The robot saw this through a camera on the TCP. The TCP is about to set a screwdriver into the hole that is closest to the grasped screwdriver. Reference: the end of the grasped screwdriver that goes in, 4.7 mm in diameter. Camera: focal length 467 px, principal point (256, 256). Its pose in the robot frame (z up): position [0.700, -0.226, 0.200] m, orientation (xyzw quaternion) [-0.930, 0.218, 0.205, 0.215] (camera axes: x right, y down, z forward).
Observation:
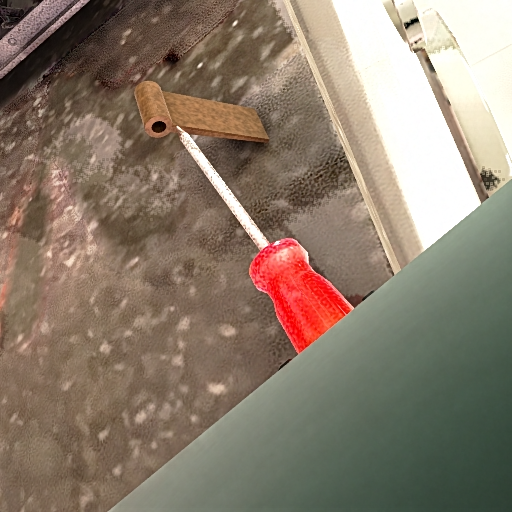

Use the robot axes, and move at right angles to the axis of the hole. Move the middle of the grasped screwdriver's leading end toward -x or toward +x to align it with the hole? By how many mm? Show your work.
Move to the right ≈ -8.4 mm, along [0.90, 0.00, -0.43]
Move further from the camera ≈ -2.1 mm, along [-0.43, 0.00, -0.90]
x: -8.4 × 0.9 + -2.1 × -0.43 = -6.7 mm
Answer: -x, 6.7 mm

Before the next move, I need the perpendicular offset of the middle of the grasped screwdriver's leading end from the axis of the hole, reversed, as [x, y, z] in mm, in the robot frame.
[-6.7, 0.0, 5.5]

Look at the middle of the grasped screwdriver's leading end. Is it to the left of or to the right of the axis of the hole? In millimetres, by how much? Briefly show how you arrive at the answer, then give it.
Leading end at (177, 127), hole at (158, 127)
Gap along the axis ≈ 1.4 mm
Pushed straight in, it lands at (176, 125)
Its miss has a component of 17.1 px to the right
Scale that way ≈ 2.05 px/mm
Offset = 17.1 / 2.05 = 8.3 mm
Answer: Right, 8.3 mm

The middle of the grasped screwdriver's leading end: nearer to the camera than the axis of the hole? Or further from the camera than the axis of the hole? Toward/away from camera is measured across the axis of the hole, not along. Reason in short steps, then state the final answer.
Leading end at (177, 127), hole at (158, 127)
Gap along the axis ≈ 1.4 mm
Pushed straight in, it lands at (176, 125)
Its miss has a component of 3.3 px further from the camera
Scale that way ≈ 1.57 px/mm
Offset = 3.3 / 1.57 = 2.1 mm
Answer: Further

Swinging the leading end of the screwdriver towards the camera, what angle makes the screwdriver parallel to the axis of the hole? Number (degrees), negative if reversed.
+3

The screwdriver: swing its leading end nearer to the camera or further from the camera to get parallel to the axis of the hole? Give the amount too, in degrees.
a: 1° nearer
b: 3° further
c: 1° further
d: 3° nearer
d

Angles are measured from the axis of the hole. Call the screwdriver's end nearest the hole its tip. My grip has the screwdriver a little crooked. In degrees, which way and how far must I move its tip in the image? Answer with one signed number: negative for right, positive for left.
-12°

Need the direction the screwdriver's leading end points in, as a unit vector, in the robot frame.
[-0.20, 0.98, 0.04]
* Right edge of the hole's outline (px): (166, 124)
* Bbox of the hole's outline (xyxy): [151, 121, 166, 132]
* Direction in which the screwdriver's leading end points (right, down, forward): [-0.50, -0.71, 0.51]
